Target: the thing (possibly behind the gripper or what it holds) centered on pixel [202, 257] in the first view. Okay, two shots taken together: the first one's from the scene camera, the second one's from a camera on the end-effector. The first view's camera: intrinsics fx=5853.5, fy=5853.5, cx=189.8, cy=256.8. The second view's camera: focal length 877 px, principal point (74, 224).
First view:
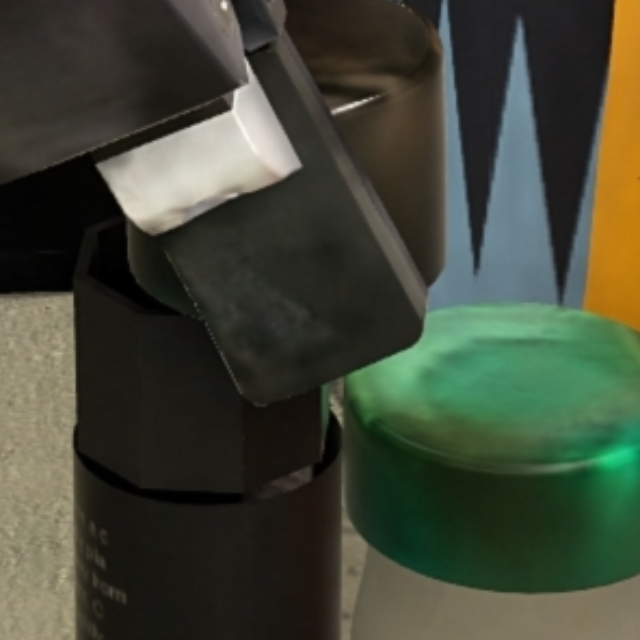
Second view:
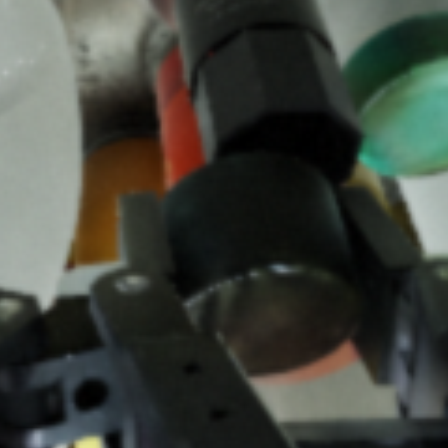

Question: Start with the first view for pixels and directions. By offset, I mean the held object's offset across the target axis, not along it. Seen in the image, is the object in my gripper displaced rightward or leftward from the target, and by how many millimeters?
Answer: Rightward, 9.3 mm
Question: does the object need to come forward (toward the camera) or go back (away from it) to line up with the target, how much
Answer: back, 8.3 mm
